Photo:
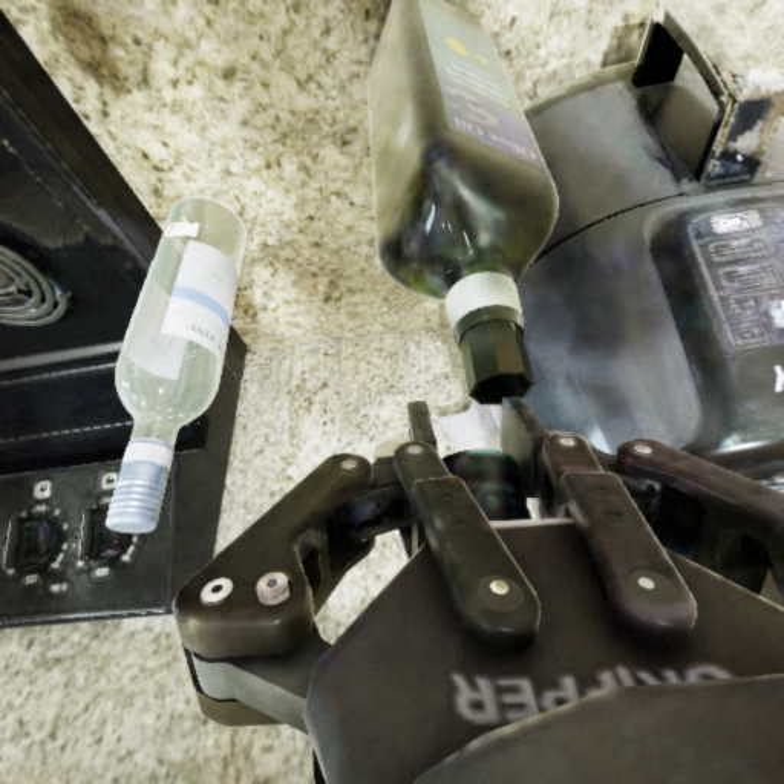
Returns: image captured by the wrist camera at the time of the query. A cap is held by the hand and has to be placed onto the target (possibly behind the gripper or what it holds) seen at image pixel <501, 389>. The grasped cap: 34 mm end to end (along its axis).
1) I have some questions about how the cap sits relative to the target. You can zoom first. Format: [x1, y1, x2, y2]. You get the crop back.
[350, 310, 600, 560]
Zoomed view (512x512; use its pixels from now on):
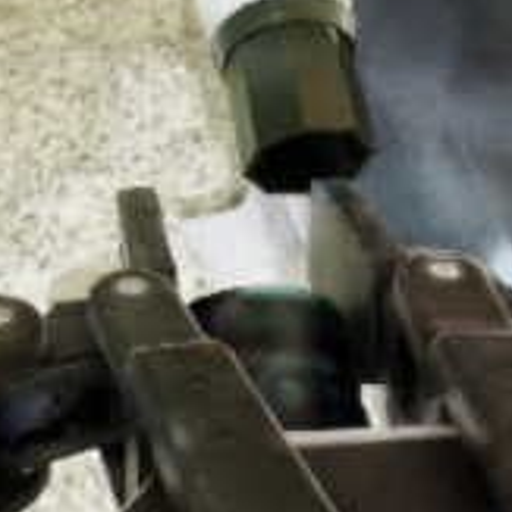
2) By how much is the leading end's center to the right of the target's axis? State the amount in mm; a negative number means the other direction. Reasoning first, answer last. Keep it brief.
Leading end at (251, 333), target at (309, 163)
Gap along the axis ≈ 34.7 mm
Pushed straight on, it lands at (223, 163)
Its miss has a component of 84.6 px to the left
Scale that way ≈ 5.31 px/mm
Offset = 84.6 / 5.31 = 15.9 mm
Final answer: -15.9
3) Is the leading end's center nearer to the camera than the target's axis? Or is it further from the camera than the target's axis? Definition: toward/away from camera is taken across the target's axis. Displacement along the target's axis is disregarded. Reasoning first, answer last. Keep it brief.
Leading end at (251, 333), target at (309, 163)
Gap along the axis ≈ 34.7 mm
Pushed straight on, it lands at (223, 163)
Its miss has a component of 16.1 px nearer to the camera
Scale that way ≈ 2.69 px/mm
Offset = 16.1 / 2.69 = 6.0 mm
Final answer: nearer
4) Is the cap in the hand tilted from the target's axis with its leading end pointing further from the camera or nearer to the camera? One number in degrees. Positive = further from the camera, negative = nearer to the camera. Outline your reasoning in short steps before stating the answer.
If it were straight, the cap would be seen about 69° from end-on
It's seen about 61° from end-on
Its rear end leans 69 - 61 = 8° nearer to the camera, so its leading end points further from the camera
Final answer: 8
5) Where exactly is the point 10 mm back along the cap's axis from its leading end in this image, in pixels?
(260, 386)
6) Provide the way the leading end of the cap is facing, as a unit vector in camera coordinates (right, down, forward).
[-0.04, -0.76, 0.65]
